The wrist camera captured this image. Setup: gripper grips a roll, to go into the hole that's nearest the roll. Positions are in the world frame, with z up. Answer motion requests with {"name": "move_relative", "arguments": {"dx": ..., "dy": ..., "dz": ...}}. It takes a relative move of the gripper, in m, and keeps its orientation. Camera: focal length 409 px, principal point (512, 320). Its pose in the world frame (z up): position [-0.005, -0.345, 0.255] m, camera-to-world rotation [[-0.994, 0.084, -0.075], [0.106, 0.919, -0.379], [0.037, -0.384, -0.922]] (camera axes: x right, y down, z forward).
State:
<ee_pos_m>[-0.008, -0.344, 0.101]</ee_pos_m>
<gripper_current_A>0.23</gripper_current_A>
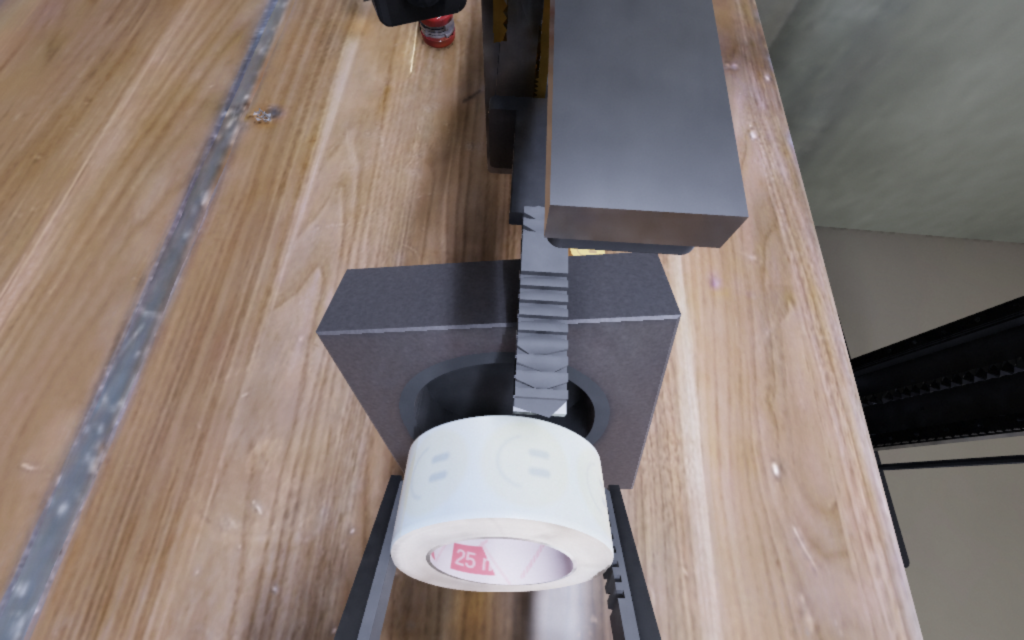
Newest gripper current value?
0.23 A

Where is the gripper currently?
[-0.008, -0.344, 0.101]

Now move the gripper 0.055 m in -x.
{"name": "move_relative", "arguments": {"dx": -0.055, "dy": 0.000, "dz": 0.000}}
